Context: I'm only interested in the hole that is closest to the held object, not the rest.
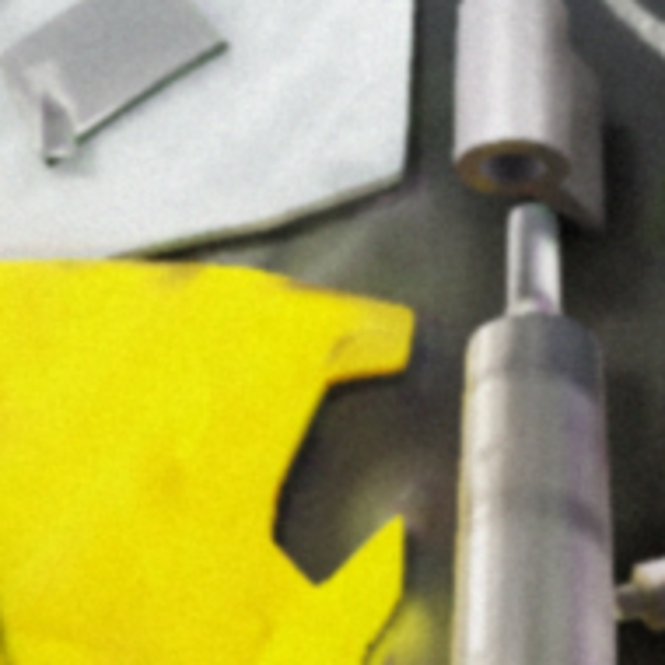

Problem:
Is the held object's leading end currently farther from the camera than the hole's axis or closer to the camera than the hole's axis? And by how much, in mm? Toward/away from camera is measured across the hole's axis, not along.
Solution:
7 mm closer
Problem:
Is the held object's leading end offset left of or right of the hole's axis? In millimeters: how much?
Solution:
3 mm right
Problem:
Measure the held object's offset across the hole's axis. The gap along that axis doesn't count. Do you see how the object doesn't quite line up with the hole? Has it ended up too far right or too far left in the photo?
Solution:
It's ended up too far right.
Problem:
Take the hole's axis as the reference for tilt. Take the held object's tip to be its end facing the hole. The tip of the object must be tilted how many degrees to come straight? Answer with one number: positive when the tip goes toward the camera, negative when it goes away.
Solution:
+16°
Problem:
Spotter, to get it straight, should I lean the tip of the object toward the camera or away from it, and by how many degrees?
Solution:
Toward the camera, 16°
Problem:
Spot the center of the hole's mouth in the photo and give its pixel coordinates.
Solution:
(512, 168)
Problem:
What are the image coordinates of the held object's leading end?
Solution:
(533, 216)
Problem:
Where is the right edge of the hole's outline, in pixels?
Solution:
(545, 168)
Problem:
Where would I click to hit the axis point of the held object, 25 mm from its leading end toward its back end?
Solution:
(534, 333)
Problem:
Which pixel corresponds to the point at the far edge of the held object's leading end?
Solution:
(532, 231)
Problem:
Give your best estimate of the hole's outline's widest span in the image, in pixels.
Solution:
64
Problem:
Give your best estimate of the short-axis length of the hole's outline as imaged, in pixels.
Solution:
31
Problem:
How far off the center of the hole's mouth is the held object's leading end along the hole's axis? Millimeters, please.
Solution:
14 mm
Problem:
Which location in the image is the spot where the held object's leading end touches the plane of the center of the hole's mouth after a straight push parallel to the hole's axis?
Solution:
(532, 147)
